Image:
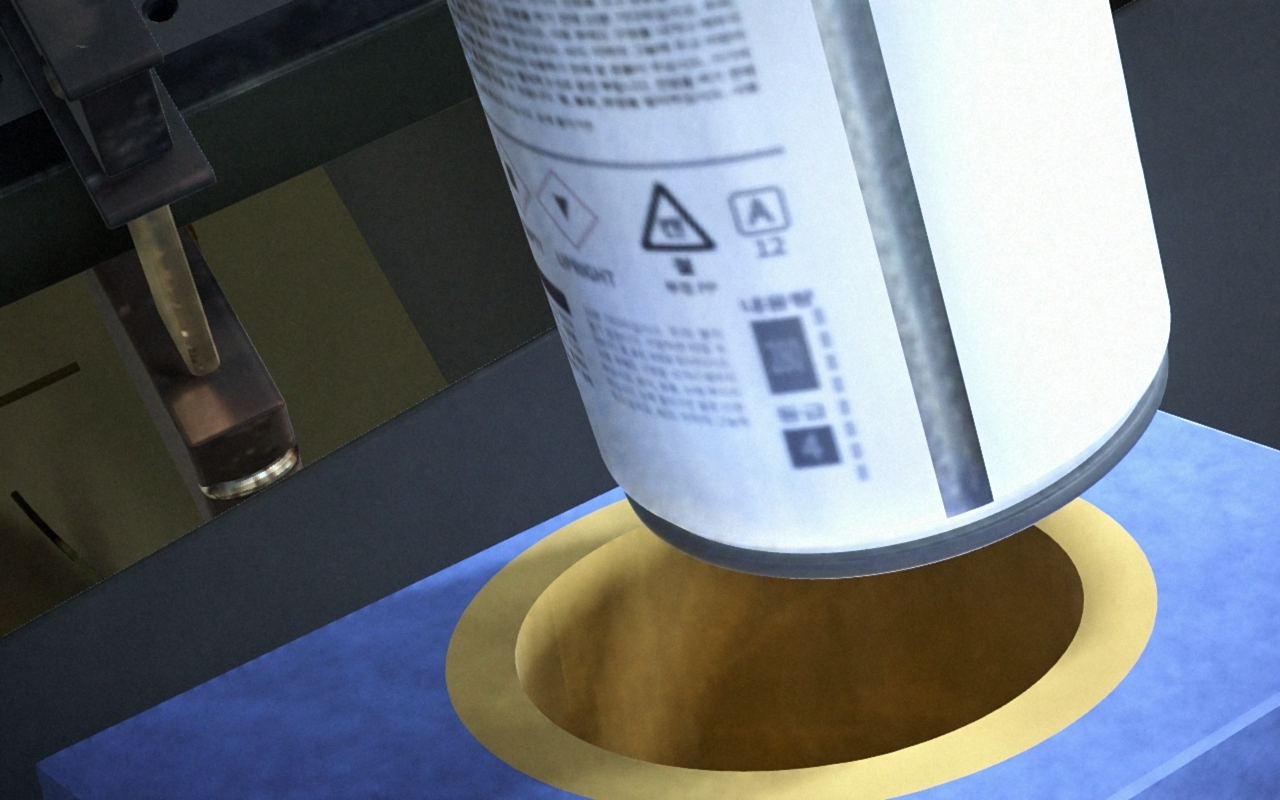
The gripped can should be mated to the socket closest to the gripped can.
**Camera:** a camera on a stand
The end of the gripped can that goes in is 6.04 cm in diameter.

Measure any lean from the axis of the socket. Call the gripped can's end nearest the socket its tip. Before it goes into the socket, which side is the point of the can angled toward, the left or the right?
It's angled toward the right.
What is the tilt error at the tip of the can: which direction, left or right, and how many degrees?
Right, 7°
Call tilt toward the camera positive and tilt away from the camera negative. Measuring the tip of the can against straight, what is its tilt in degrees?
-8°
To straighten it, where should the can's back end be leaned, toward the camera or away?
It should be leaned away from the camera.
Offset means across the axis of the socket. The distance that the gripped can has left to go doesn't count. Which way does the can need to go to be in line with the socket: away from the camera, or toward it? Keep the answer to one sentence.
It needs to go toward the camera.
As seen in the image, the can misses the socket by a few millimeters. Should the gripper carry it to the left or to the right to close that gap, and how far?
To the left, 12 mm
